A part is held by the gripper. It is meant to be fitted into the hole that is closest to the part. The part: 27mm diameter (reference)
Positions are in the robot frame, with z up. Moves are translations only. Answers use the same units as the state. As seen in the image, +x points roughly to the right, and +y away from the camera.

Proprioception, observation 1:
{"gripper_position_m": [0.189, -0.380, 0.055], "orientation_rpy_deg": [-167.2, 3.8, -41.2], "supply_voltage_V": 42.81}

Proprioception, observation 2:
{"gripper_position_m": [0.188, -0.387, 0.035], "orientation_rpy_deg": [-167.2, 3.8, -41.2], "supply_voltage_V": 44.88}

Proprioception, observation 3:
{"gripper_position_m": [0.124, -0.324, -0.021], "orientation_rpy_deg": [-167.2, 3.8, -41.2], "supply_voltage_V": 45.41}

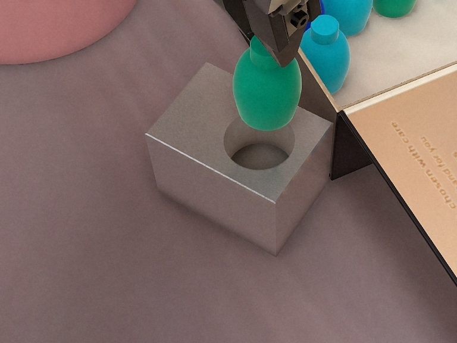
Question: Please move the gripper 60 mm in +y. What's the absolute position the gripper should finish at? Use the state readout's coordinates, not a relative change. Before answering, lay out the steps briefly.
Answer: Now at [0.124, -0.324, -0.021]
Move by [0.000, 0.060, 0.000]
x: 0.124 + 0.000 = 0.124
y: -0.324 + 0.060 = -0.264
z: -0.021 + 0.000 = -0.021
Final answer: [0.124, -0.264, -0.021]
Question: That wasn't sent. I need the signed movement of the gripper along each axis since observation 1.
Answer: [-0.065, 0.056, -0.076]
